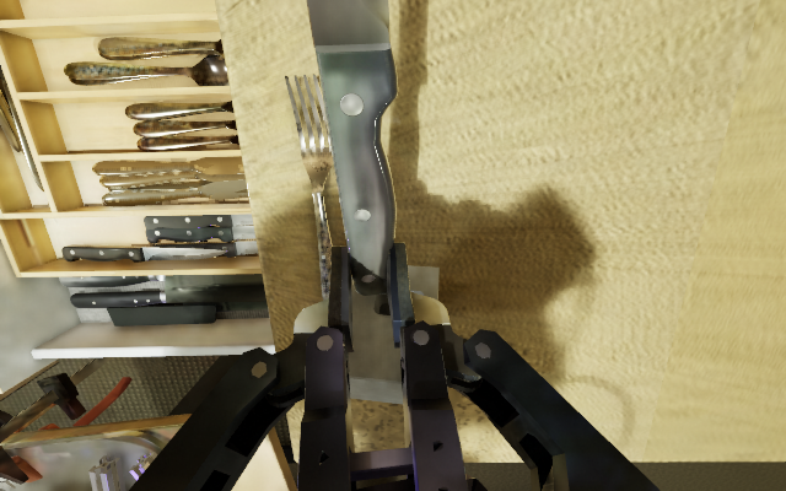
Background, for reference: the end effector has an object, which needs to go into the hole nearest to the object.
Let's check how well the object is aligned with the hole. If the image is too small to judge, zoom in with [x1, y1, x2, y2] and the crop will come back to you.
[270, 160, 470, 360]
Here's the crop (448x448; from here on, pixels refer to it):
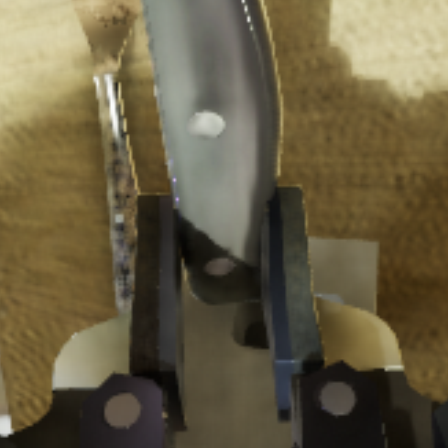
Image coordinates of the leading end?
(238, 286)
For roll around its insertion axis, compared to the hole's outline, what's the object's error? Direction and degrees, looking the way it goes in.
Counterclockwise 15°
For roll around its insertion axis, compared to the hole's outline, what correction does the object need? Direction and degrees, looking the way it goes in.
Clockwise 15°
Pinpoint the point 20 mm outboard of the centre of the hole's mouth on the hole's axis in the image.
(283, 273)
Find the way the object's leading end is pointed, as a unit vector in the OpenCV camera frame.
[0.00, 0.64, 0.77]
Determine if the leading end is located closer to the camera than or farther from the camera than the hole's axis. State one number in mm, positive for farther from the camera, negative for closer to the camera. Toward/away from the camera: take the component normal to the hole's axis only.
+4
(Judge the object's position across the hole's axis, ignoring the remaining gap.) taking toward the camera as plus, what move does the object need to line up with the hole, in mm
+4 mm
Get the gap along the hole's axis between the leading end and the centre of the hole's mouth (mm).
12 mm
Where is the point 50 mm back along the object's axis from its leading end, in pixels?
(225, 123)
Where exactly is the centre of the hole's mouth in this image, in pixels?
(288, 319)
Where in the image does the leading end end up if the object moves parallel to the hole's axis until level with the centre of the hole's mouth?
(244, 314)
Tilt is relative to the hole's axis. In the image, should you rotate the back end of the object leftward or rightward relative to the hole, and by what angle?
Leftward, 4°
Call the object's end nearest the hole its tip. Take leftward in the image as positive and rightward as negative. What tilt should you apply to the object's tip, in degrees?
-4°
